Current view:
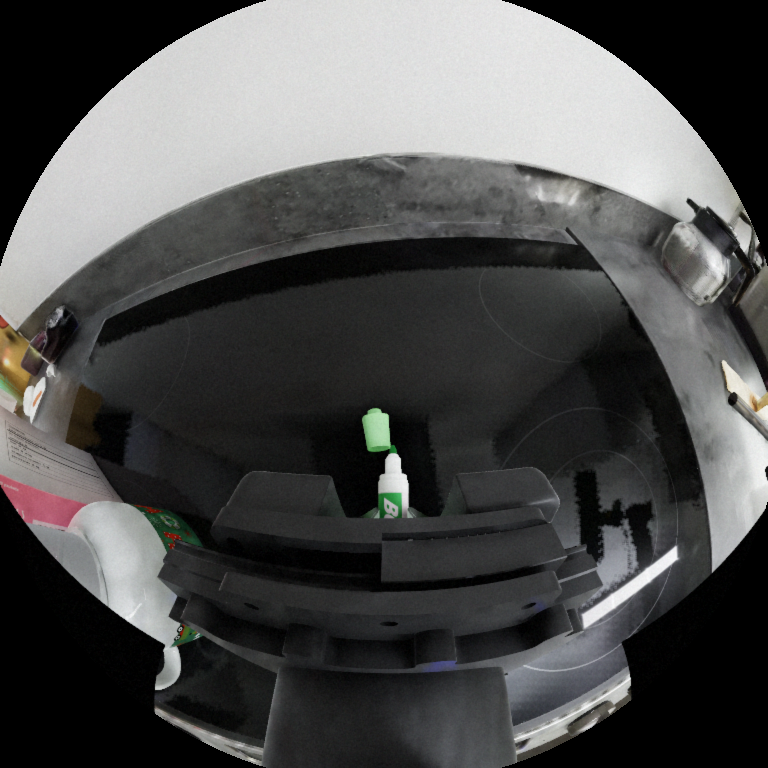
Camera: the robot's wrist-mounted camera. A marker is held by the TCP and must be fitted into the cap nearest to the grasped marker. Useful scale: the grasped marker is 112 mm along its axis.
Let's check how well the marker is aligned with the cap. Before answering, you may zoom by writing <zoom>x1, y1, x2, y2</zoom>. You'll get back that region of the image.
<zoom>350, 400, 450, 500</zoom>
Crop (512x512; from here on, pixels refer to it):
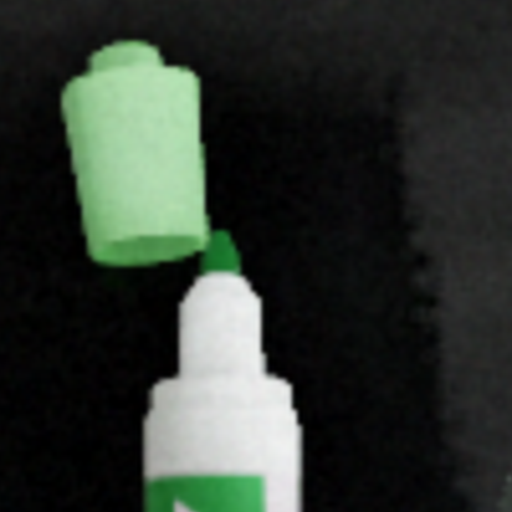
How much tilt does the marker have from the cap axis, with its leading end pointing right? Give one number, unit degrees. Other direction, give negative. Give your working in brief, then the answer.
Leading end at [220, 231]
30 mm back along its center line: [222, 479]
If it were straight, that would be at [256, 477]
The difference has a component of 34.3 px left
At about 8.78 px/mm, that's 34.3 / 8.78 = 3.9 mm
Its back end leans asin(3.9 / 30) = 7° that way, so its leading end points right
=> 7
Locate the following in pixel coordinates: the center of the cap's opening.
[149, 249]
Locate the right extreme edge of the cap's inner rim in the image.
[202, 242]
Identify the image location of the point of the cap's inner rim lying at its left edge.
[95, 256]
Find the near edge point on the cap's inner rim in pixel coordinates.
[146, 236]
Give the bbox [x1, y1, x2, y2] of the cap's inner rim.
[96, 234, 201, 263]
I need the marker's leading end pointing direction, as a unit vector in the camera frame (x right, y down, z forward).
[0.00, -0.87, 0.49]
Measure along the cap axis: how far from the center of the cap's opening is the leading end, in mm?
3.2 mm
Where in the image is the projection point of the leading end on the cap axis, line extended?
[152, 273]
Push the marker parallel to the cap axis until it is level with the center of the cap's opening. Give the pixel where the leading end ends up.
[216, 205]
